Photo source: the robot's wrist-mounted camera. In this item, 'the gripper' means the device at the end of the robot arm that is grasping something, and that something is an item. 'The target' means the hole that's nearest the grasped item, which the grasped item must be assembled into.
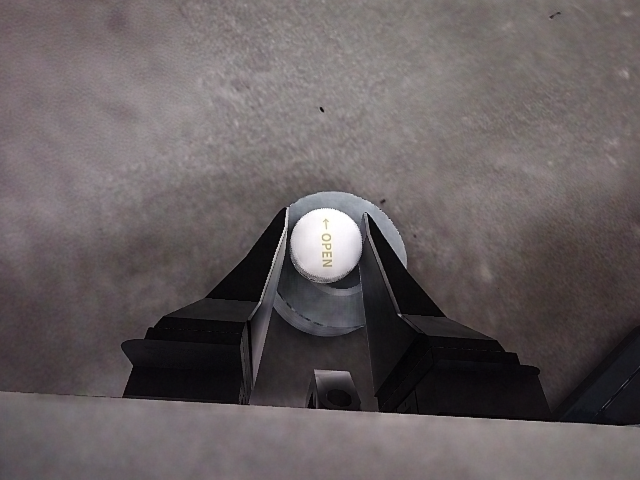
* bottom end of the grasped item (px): [323, 249]
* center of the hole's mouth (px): [339, 255]
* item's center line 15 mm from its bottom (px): [327, 242]
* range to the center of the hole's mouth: 17.3 cm
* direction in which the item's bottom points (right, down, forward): [-0.10, 0.22, 0.97]
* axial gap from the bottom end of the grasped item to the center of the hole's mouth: 5.8 mm
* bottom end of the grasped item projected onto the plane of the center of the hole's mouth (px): [320, 253]
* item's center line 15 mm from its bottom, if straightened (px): [330, 237]
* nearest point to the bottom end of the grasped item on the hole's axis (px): [342, 251]
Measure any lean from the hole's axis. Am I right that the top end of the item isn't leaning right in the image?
Yes
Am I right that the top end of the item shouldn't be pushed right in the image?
No
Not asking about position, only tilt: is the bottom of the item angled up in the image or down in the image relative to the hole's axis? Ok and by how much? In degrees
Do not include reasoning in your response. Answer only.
up, 7.7 deg
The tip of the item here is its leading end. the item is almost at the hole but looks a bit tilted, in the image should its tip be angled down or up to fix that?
its tip should be angled down.
